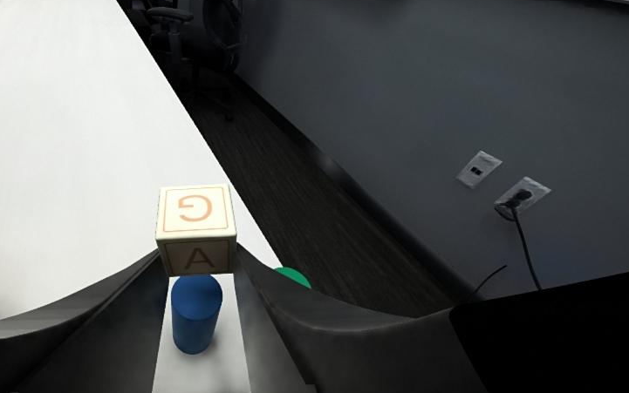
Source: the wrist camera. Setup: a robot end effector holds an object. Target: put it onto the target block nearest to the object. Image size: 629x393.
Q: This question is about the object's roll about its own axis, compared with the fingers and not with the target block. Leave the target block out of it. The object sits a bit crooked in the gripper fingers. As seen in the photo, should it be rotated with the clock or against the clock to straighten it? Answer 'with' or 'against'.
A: with
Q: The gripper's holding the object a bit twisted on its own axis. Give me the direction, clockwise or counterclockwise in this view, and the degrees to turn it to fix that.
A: Clockwise, 2.5°
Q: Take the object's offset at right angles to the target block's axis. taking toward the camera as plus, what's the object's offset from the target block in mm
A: -6.0 mm
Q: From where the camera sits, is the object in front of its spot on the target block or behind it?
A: behind
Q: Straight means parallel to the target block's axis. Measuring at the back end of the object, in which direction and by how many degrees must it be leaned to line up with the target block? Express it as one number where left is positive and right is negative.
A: -5.6°
